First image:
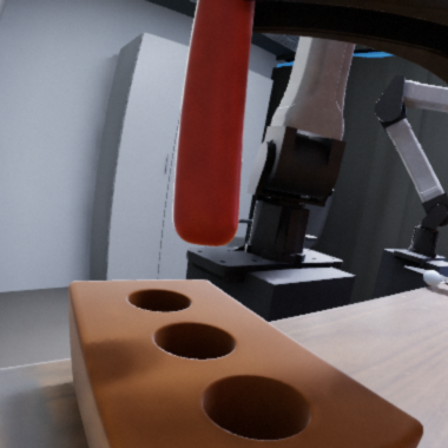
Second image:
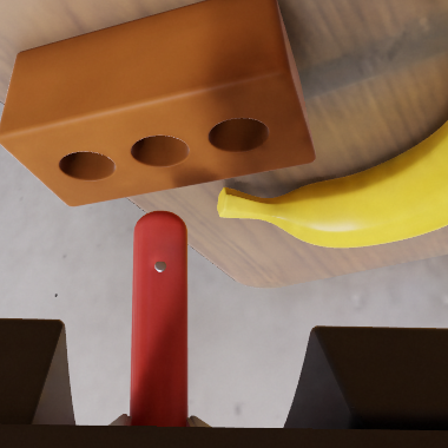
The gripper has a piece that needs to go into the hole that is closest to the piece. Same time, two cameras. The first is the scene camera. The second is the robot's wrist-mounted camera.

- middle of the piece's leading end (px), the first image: [205, 245]
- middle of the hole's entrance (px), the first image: [194, 339]
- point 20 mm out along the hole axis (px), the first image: [203, 258]
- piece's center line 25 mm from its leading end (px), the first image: [216, 132]
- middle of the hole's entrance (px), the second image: [160, 152]
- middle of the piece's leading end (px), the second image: [160, 214]
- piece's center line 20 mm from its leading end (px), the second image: [160, 279]
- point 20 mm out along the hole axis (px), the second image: [160, 205]
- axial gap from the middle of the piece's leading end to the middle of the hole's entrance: 23.1 mm
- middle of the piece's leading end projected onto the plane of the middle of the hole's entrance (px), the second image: [160, 152]
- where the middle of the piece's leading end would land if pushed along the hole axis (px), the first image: [194, 339]
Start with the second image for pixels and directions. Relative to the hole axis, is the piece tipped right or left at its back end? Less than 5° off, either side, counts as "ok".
ok
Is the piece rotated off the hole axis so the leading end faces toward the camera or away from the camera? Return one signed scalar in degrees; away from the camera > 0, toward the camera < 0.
-3
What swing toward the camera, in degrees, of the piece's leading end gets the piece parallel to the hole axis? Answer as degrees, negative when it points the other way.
-3
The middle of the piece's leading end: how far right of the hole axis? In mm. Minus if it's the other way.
0.0
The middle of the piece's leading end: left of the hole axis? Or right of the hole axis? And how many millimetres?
0.0 mm
